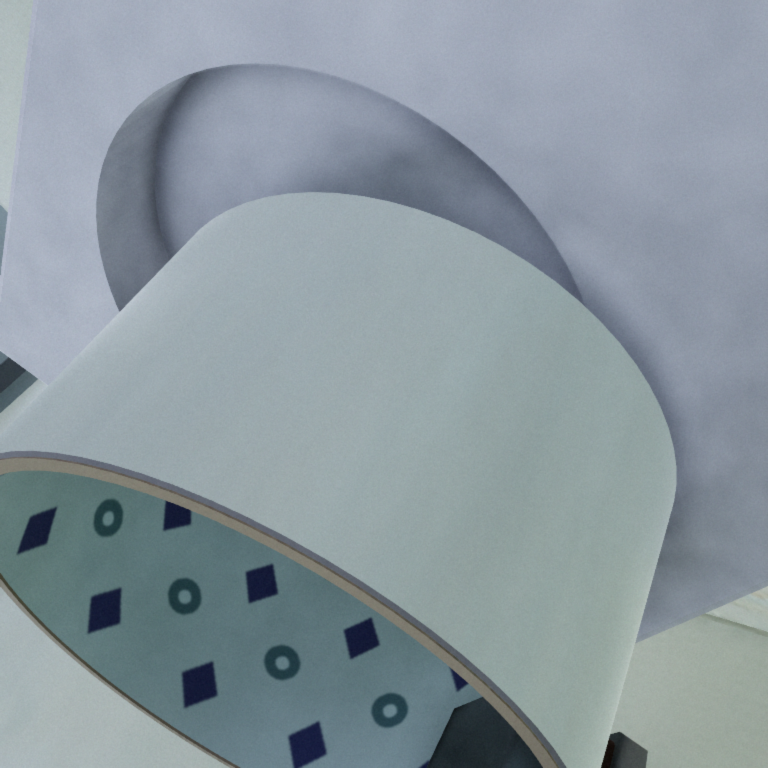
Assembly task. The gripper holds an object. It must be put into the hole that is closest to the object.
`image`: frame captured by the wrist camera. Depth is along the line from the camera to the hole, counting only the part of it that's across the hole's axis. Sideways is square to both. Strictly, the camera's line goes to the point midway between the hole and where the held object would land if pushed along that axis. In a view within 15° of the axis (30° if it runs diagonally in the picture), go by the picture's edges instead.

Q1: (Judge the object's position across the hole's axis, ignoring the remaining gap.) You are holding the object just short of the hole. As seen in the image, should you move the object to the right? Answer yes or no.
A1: No

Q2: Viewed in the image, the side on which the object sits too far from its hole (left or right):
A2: Right

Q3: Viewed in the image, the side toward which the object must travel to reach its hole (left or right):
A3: Left

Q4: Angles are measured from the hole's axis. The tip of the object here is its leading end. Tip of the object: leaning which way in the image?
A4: Left

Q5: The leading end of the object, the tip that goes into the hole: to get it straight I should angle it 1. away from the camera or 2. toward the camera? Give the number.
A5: 1

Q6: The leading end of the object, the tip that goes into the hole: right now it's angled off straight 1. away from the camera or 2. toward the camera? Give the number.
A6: 2

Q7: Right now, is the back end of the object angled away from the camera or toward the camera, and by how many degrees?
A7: Away from the camera, 3 degrees
